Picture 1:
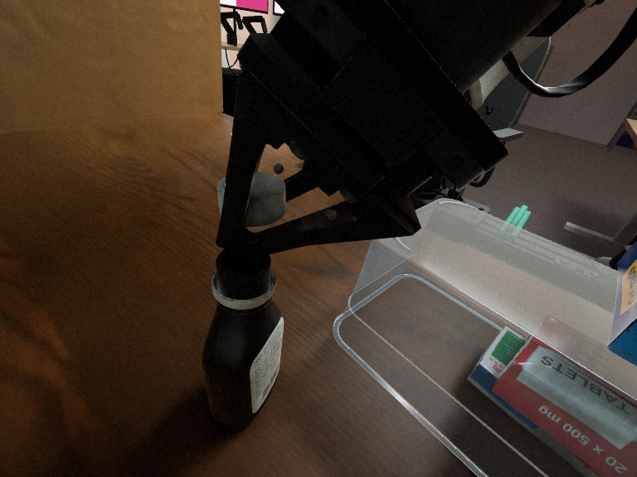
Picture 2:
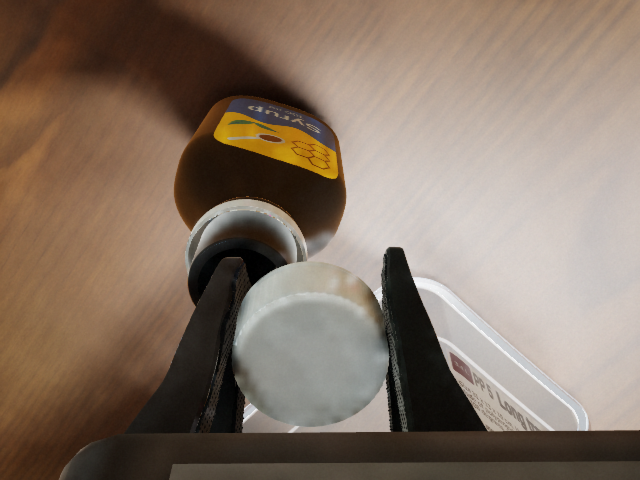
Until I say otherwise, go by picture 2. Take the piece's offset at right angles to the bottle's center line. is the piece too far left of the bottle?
no
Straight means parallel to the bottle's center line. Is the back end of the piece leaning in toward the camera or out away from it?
toward
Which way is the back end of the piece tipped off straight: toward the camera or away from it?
The back end is tipped toward the camera.
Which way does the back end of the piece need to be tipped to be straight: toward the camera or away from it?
The back end needs to be tipped away from the camera.
